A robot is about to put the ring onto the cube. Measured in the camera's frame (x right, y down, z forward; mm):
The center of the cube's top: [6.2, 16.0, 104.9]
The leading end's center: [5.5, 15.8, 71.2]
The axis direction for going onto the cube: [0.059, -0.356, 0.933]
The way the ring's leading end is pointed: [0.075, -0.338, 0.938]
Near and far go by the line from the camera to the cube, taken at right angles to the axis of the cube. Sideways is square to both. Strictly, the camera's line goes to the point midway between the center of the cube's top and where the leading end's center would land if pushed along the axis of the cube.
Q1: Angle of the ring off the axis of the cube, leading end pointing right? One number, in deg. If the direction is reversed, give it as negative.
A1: 1

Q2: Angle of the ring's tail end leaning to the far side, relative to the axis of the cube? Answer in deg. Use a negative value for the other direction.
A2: -1

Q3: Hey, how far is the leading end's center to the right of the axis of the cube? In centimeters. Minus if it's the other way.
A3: 0.15

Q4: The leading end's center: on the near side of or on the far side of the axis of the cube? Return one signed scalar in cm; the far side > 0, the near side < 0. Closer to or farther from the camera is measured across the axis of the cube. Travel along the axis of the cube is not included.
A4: -1.22
